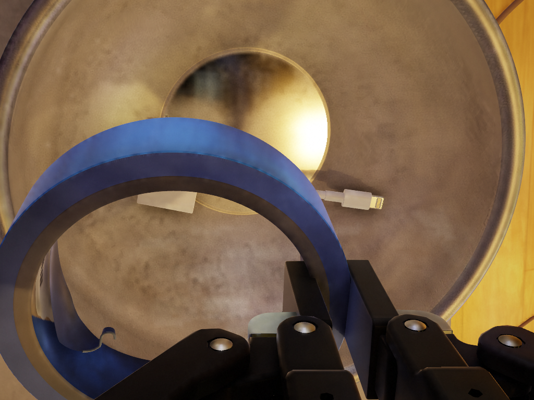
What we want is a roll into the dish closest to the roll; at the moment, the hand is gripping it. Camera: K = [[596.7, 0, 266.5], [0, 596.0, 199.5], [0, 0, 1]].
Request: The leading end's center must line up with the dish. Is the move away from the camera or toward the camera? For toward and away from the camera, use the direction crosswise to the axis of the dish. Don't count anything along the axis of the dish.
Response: toward

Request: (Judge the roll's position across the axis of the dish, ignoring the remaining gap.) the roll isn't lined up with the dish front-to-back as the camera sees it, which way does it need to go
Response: forward, toward the camera

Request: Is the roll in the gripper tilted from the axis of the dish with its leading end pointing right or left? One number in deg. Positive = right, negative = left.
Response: 1.7

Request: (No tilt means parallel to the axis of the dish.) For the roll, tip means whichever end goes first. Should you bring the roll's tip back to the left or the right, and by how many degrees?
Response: The left, 1.7°

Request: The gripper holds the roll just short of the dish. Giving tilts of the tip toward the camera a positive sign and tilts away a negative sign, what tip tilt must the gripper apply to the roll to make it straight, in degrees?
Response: -5.3°

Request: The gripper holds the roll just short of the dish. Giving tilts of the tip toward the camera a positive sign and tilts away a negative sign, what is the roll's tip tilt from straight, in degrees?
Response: +5.3°

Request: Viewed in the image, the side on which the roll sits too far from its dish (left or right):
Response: Left
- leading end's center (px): x=178, y=267
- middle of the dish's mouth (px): x=268, y=191
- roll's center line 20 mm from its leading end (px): x=177, y=308
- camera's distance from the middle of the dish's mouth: 21.8 cm
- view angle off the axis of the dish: 22.4°
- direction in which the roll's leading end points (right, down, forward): [-0.12, -0.46, 0.88]
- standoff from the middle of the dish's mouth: 39.6 mm
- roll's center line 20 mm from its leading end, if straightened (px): x=178, y=302
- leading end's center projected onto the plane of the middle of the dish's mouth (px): x=179, y=216
